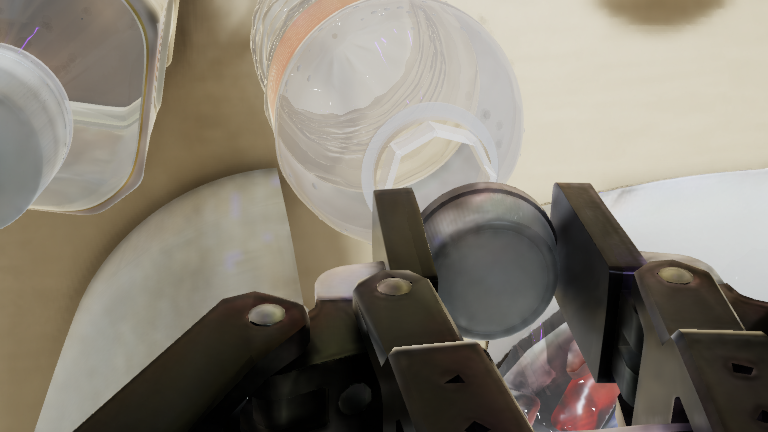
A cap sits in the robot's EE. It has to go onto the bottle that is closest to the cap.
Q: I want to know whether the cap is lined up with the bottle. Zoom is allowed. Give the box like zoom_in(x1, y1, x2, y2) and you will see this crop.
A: zoom_in(330, 130, 620, 420)
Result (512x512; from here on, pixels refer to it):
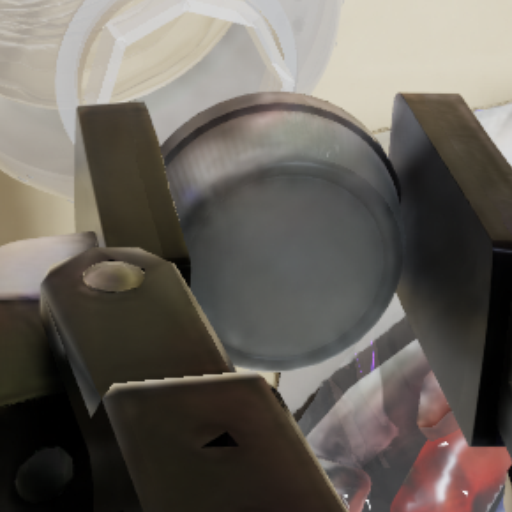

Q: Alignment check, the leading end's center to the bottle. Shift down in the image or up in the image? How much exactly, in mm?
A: Up, 7.1 mm

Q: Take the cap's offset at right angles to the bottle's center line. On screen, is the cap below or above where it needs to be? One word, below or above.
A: below

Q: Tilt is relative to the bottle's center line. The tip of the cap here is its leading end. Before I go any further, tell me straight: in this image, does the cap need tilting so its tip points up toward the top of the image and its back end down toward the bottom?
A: No

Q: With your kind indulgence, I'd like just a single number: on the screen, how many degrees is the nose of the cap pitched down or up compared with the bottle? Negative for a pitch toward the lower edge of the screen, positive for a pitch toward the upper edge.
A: +4.2°

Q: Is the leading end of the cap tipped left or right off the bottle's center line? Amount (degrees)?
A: Right, 5.2 deg

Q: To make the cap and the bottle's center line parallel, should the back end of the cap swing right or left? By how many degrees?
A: Right, 5.2 deg

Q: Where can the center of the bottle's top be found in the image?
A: (194, 98)

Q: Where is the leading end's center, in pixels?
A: (265, 218)

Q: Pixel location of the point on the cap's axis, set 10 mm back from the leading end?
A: (282, 262)

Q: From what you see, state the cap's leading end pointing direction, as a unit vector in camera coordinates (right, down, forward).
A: [-0.08, -0.42, 0.91]

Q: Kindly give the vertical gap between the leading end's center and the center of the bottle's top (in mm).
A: 20.7 mm

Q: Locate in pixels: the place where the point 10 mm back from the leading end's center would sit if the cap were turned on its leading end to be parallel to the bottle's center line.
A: (291, 255)

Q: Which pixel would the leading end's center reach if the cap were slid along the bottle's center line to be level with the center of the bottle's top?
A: (219, 152)

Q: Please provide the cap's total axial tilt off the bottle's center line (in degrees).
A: 6.7 deg
